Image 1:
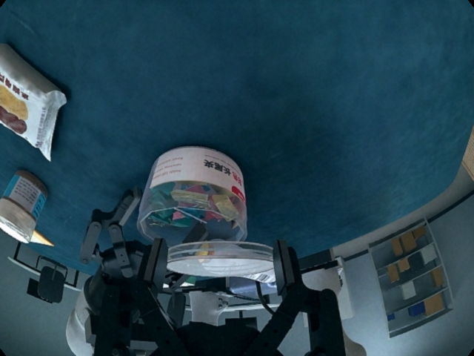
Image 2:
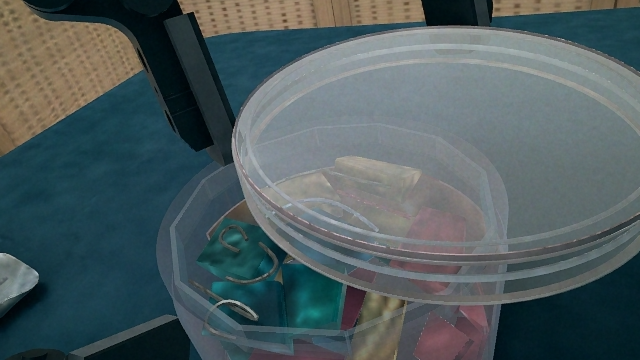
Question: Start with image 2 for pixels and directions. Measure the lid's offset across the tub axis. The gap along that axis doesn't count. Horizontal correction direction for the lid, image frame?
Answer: left

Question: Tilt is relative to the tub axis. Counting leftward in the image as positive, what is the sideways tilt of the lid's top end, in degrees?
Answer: -3°

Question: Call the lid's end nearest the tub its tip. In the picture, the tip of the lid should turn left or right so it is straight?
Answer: right

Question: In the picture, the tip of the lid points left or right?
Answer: left

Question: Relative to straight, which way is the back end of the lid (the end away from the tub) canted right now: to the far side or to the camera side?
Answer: Camera side

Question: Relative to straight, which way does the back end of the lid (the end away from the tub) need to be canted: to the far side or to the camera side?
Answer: Far side

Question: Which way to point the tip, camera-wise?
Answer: Toward the camera.

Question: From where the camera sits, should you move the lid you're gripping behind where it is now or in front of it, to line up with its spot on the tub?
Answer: Behind
